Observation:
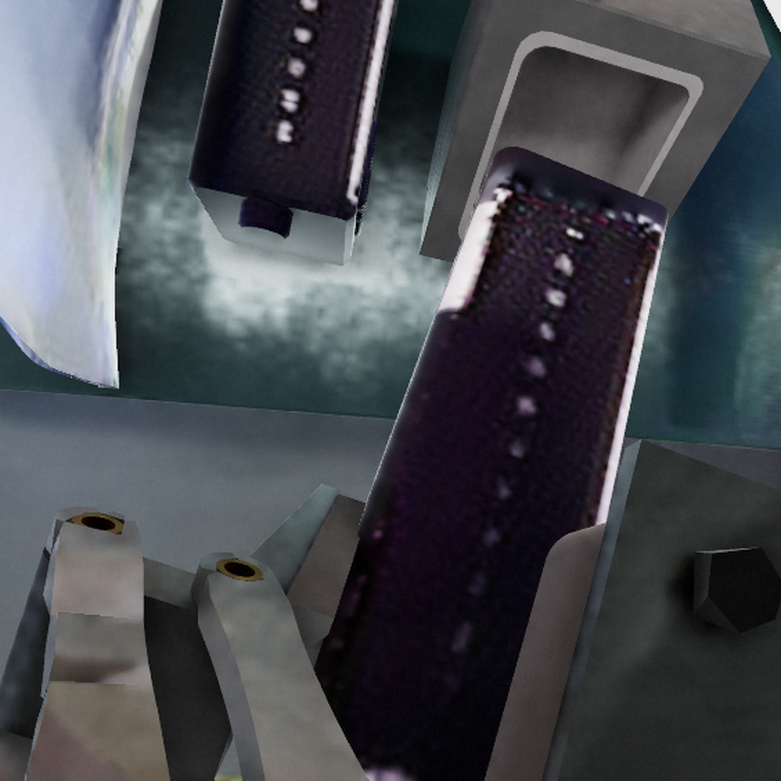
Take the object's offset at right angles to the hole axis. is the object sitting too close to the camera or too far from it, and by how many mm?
too far from the camera, 6.6 mm

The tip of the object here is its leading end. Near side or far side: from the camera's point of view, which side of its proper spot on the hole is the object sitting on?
Far side

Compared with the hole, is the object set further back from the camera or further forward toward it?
Further back

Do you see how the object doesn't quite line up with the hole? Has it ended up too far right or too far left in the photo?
It's ended up too far left.

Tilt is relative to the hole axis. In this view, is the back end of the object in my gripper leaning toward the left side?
Yes

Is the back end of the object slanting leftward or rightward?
It slants leftward.

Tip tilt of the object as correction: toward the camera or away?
As correction, the tip should be tilted 7° away from the camera.

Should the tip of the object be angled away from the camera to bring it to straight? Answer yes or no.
yes
